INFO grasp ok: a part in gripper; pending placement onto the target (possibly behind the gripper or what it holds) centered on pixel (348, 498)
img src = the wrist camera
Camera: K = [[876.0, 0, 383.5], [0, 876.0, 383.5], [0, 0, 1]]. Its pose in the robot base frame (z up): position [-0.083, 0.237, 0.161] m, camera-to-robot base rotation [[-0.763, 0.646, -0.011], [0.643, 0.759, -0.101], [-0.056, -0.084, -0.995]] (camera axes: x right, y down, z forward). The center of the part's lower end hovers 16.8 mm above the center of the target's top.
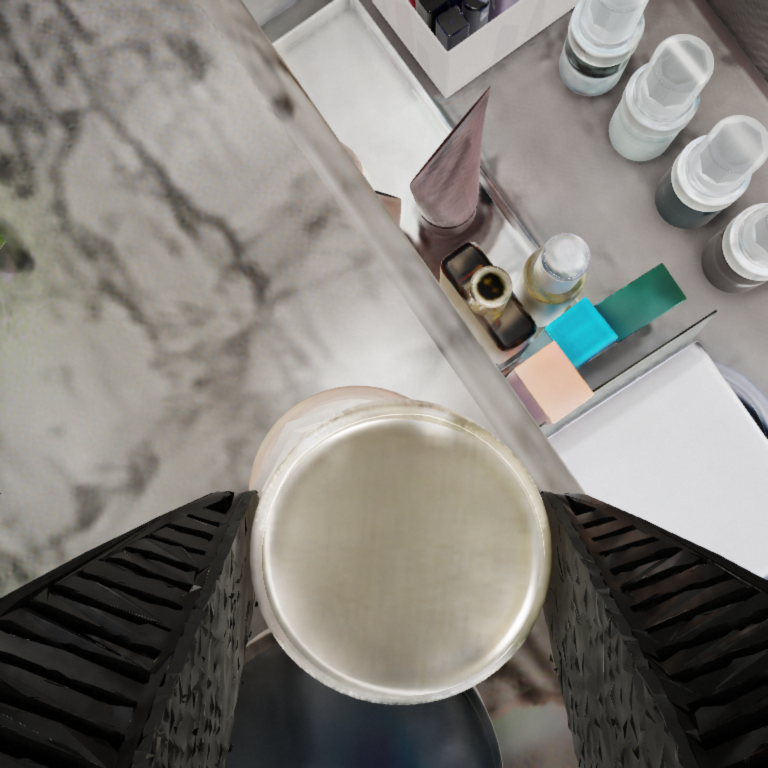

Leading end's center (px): (398, 533)
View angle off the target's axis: 6.1°
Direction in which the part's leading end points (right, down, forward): [-0.01, -0.05, 1.00]
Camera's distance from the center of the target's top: 13.0 cm
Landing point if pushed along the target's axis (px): (403, 523)
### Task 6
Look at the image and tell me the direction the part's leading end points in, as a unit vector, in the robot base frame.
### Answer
[-0.03, -0.14, -0.99]
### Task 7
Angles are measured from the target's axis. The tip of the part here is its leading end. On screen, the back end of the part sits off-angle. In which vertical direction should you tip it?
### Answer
Up
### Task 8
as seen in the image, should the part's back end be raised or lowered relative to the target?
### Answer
it should be raised.
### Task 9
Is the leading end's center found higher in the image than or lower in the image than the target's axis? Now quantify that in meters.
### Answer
Lower, 0.0036 m
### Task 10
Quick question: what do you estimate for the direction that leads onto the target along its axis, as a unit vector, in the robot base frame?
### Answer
[0.00, 0.00, -1.00]
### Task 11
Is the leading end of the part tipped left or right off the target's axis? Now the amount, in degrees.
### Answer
Left, 3.7°
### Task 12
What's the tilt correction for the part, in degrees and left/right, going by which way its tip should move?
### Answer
3.7° right
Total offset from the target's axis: 0.0087 m
